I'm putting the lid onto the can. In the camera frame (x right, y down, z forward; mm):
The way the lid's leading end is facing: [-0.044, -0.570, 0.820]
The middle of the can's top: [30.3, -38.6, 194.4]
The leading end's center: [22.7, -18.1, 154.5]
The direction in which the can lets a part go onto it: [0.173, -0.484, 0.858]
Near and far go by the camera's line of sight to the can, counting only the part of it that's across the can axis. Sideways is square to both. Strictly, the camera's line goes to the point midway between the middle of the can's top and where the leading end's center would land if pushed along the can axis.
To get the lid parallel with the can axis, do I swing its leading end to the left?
no
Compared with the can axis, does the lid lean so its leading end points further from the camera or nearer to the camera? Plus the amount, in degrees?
nearer, 5°
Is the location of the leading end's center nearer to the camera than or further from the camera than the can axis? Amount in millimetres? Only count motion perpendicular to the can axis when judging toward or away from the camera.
nearer, 2 mm
